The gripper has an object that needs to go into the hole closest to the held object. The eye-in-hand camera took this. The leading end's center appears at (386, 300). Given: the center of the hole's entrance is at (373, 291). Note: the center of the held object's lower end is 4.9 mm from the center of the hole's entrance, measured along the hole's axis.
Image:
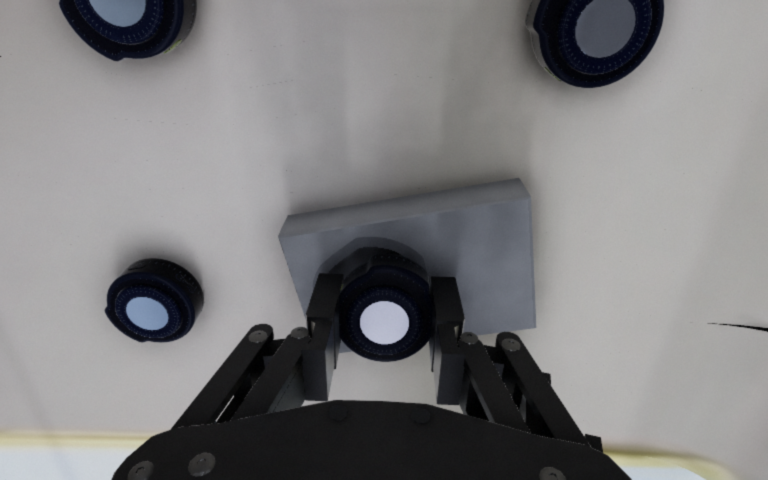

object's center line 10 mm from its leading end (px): (385, 316)
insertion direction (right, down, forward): [0.02, -0.48, 0.88]
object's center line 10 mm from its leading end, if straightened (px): (385, 321)
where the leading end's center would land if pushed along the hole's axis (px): (386, 291)

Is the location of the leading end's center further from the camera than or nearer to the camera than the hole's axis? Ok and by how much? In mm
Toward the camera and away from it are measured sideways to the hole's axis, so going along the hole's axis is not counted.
0.6 mm nearer

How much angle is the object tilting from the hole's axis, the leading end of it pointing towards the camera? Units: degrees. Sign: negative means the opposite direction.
-9

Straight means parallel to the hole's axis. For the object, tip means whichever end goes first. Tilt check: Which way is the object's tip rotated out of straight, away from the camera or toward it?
The tip is rotated 9° away from the camera.
